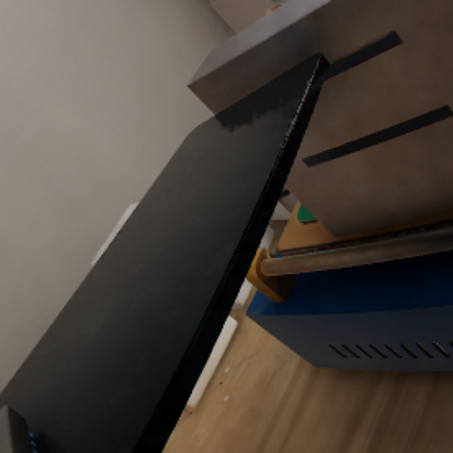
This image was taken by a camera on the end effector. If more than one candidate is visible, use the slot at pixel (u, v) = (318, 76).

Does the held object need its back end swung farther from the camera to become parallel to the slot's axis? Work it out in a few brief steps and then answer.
If it were straight, the held object would be seen about 47° from end-on
It's seen about 36° from end-on
Its back end leans 47 - 36 = 11° closer to the camera, so its leading end points farther from the camera
So: yes
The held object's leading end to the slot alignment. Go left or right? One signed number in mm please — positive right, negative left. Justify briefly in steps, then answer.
Leading end at (255, 96), slot at (318, 76)
Gap along the axis ≈ 8.3 mm
Pushed straight in, it lands at (262, 83)
Its miss has a component of 46.8 px left
Scale that way ≈ 2.52 px/mm
Offset = 46.8 / 2.52 = 18.6 mm
So: 18.6
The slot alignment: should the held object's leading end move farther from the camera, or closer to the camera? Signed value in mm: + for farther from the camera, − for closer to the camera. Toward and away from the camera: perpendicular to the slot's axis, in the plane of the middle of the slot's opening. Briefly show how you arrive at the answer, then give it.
Leading end at (255, 96), slot at (318, 76)
Gap along the axis ≈ 8.3 mm
Pushed straight in, it lands at (262, 83)
Its miss has a component of 31.9 px farther from the camera
Scale that way ≈ 1.84 px/mm
Offset = 31.9 / 1.84 = 17.3 mm
So: -17.3
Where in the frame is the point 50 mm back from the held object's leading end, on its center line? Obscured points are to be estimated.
(209, 175)
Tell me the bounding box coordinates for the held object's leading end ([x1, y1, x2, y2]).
[195, 50, 327, 134]
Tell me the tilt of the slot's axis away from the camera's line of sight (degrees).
41°
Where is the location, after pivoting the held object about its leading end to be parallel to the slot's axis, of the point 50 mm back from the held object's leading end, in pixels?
(201, 190)
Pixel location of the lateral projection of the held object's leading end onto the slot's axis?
(312, 89)
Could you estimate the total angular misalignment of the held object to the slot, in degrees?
11°
